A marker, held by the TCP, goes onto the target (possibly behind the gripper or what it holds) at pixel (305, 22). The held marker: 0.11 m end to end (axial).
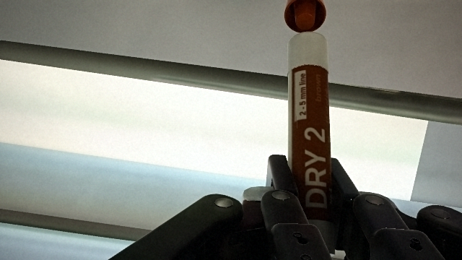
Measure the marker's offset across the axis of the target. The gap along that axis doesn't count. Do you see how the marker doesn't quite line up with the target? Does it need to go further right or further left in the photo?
It needs to go further left.
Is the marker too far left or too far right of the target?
right
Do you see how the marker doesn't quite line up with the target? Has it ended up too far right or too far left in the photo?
It's ended up too far right.
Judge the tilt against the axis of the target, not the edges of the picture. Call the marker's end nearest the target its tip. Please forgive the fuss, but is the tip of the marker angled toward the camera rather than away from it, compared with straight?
Yes
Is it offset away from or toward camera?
Away
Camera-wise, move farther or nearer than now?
Nearer
